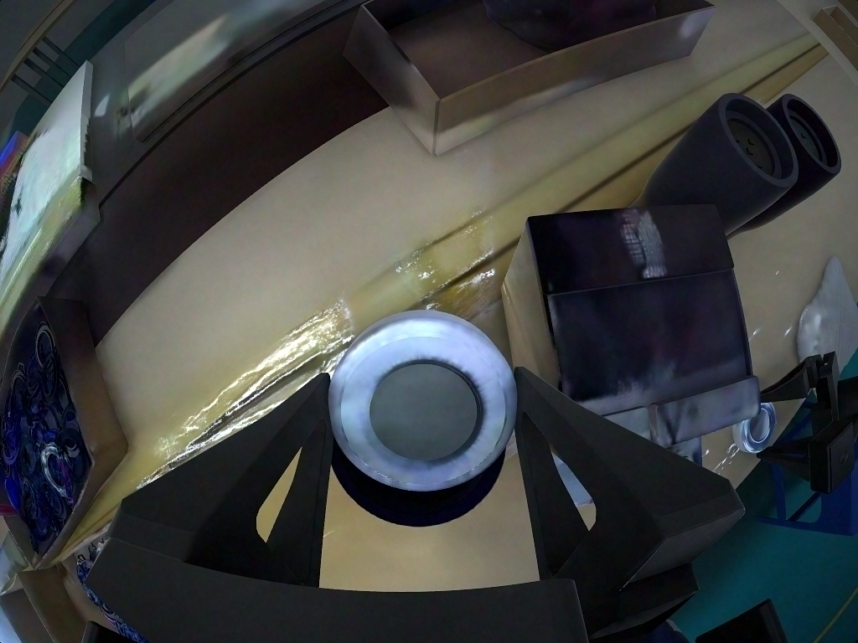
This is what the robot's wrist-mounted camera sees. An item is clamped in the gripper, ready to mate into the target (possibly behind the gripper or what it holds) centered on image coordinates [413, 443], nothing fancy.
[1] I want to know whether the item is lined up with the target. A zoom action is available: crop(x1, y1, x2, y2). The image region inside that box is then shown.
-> crop(220, 160, 670, 610)
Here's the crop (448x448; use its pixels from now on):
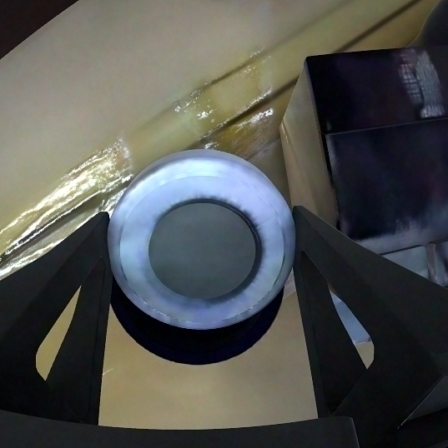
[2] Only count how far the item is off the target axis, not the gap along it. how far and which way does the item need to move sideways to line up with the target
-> 6.2 mm left
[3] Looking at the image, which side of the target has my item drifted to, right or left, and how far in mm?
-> Right, 6.2 mm
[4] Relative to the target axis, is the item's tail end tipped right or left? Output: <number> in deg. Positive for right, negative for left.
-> +7
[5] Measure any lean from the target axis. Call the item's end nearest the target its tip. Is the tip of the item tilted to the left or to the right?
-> The tip is tilted to the left.
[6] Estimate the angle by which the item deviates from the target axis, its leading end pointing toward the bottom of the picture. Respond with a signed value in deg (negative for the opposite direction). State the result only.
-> -19
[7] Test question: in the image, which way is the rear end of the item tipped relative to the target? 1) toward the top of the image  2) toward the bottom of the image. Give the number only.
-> 2
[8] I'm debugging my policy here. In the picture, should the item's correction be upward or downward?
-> Downward
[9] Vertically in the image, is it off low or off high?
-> High
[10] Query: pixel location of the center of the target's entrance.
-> (191, 282)
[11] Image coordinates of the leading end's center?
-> (201, 235)
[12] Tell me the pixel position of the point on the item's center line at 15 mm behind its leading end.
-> (202, 254)
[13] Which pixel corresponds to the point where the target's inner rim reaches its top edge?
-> (191, 205)
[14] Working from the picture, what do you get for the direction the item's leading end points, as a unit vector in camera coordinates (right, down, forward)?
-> [-0.03, -0.19, 0.98]
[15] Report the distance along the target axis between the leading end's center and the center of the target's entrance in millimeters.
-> Can't tell exactly from nearly end-on: roughly 10 to 26 mm. A look from the side would help.
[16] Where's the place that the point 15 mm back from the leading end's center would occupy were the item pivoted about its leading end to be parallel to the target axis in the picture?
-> (195, 238)
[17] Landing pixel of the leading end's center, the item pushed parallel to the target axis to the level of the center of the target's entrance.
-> (207, 233)
